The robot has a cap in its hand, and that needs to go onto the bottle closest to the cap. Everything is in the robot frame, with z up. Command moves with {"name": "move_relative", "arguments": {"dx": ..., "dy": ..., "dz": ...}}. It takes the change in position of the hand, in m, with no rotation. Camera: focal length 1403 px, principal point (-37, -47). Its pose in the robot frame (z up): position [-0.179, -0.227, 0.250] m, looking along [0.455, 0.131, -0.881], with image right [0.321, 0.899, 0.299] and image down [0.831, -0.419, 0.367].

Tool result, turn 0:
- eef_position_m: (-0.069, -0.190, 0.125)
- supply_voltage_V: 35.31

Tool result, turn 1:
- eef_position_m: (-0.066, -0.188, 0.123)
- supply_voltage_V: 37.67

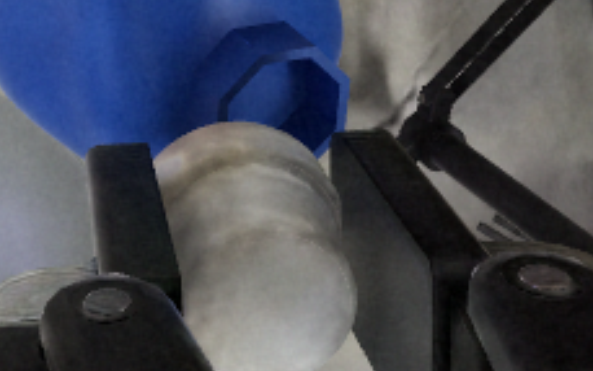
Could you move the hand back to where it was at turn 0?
{"name": "move_relative", "arguments": {"dx": -0.003, "dy": -0.002, "dz": 0.002}}

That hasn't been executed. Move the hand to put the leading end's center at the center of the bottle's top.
{"name": "move_relative", "arguments": {"dx": -0.005, "dy": 0.012, "dz": -0.006}}

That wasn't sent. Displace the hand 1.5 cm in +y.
{"name": "move_relative", "arguments": {"dx": 0.000, "dy": 0.015, "dz": 0.000}}
